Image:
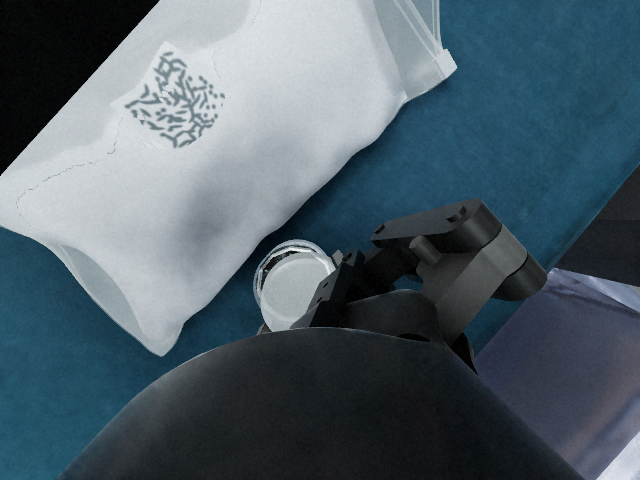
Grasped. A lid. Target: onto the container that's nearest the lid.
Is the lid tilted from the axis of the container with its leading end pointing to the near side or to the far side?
near side
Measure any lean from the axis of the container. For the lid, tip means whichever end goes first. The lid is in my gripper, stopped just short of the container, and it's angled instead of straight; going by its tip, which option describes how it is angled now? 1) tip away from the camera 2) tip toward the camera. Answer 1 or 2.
2
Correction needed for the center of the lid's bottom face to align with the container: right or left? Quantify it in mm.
left, 7.9 mm
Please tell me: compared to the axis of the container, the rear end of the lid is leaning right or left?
right
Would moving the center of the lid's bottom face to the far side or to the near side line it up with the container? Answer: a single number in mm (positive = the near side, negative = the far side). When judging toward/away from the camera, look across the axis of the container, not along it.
3.8
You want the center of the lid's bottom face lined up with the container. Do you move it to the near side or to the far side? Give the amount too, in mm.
near side, 3.8 mm
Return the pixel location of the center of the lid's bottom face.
(307, 294)
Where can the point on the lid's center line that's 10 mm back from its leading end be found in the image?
(308, 301)
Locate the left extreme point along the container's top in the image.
(256, 282)
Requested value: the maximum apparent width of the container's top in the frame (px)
76 px
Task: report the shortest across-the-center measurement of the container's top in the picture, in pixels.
73 px
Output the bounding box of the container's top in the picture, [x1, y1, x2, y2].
[257, 248, 333, 322]
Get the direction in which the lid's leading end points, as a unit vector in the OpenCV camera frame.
[-0.12, -0.19, 0.98]
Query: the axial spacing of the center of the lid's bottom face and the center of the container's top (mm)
3.4 mm
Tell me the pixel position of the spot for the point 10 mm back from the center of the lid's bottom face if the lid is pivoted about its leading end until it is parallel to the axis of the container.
(307, 299)
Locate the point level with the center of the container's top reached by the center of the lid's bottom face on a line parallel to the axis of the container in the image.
(307, 293)
